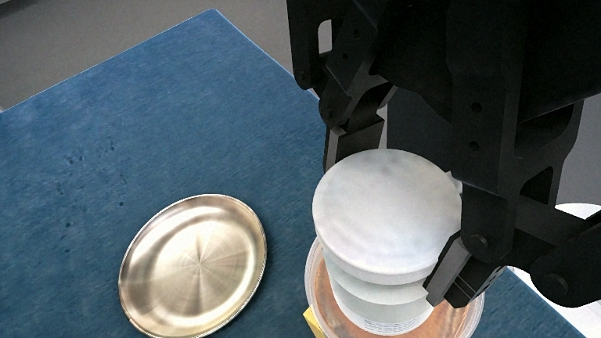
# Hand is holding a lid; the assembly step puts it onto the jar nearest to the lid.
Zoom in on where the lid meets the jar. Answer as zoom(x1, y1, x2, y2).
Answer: zoom(260, 128, 470, 338)
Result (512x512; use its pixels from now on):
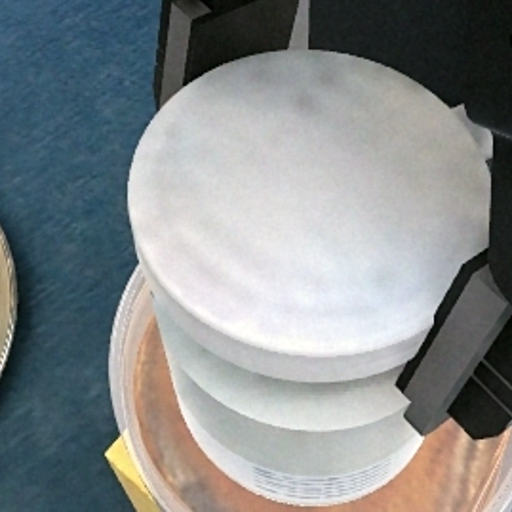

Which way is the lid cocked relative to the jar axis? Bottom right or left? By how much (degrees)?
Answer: left, 2 deg

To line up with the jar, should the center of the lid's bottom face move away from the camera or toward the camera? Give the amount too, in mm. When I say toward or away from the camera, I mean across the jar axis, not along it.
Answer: toward, 6 mm

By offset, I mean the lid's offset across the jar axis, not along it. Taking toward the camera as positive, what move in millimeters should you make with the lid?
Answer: 6 mm

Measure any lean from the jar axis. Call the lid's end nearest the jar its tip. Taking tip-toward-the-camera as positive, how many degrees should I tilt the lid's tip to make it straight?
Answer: -2 degrees
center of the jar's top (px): [303, 273]
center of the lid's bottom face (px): [302, 218]
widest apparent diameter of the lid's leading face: 350 px
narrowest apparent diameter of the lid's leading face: 294 px
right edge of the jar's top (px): [469, 283]
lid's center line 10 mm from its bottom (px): [304, 182]
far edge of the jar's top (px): [305, 144]
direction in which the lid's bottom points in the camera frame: [0.13, 0.62, 0.77]
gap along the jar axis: 7 mm
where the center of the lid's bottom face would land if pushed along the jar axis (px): [301, 240]
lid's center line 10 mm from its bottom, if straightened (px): [302, 184]
